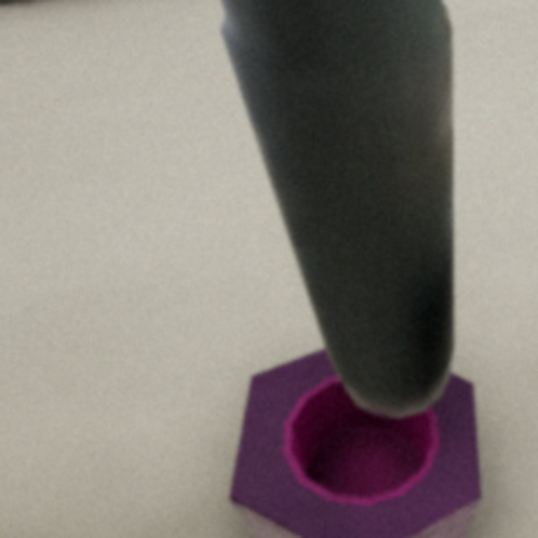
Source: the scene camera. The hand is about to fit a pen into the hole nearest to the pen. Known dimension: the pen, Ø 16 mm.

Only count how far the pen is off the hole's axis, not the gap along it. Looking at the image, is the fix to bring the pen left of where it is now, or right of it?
The fix is to bring it left.

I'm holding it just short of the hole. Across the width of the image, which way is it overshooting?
To the right.

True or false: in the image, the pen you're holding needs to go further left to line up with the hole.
True

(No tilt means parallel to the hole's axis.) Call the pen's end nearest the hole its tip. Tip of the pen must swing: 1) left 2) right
1

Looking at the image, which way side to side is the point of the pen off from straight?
Right

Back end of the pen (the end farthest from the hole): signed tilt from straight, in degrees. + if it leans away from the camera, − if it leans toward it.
2°

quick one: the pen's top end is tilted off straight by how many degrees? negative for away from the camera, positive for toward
-2°

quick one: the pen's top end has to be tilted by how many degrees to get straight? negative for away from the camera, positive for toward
+2°

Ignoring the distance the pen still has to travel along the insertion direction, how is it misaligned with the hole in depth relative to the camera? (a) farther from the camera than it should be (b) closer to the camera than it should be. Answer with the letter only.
a

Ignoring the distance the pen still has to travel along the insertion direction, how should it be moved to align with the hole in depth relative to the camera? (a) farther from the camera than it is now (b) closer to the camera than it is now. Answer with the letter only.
b

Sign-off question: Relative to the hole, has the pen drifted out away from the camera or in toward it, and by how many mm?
Out away from the camera, 1.8 mm
